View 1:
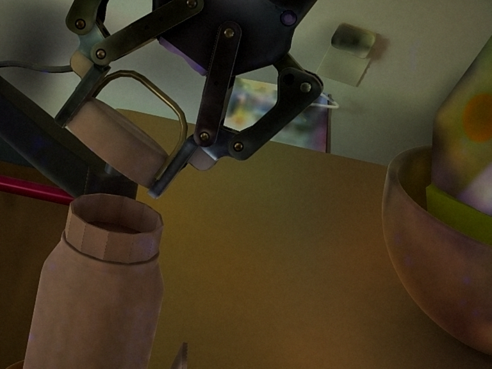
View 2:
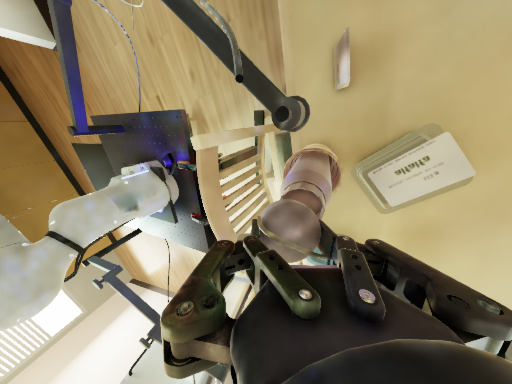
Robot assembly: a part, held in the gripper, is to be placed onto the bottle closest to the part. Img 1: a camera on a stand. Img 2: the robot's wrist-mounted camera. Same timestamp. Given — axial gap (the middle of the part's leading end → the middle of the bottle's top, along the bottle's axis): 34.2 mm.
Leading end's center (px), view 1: (108, 155)
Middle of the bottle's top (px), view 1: (116, 213)
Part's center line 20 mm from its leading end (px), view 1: (131, 126)
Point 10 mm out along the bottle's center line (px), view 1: (120, 197)
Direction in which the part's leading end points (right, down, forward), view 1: [-0.62, 0.78, 0.09]
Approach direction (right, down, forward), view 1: [-0.22, 0.91, 0.37]
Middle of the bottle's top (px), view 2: (300, 208)
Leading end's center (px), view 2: (285, 227)
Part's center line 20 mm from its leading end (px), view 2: (290, 235)
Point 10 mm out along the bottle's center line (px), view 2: (299, 212)
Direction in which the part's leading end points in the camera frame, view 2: [-0.02, -0.14, 0.99]
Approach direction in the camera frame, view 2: [0.38, -0.40, 0.83]
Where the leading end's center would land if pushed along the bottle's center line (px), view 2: (291, 210)
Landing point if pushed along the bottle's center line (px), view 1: (97, 212)
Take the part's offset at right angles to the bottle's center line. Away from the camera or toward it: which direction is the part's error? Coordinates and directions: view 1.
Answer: Toward the camera.
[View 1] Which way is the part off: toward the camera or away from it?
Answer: Toward the camera, 3.3 mm.
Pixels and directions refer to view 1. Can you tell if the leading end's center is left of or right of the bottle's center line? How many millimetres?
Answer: 10.7 mm left
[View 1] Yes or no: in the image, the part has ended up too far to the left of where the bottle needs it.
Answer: Yes
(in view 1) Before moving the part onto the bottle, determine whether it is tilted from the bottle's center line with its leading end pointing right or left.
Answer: Left
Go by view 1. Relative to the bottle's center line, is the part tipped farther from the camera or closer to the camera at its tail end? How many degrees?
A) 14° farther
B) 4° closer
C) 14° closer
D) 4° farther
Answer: A
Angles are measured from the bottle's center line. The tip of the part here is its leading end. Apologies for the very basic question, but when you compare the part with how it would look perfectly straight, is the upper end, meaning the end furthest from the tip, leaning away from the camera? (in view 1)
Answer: Yes
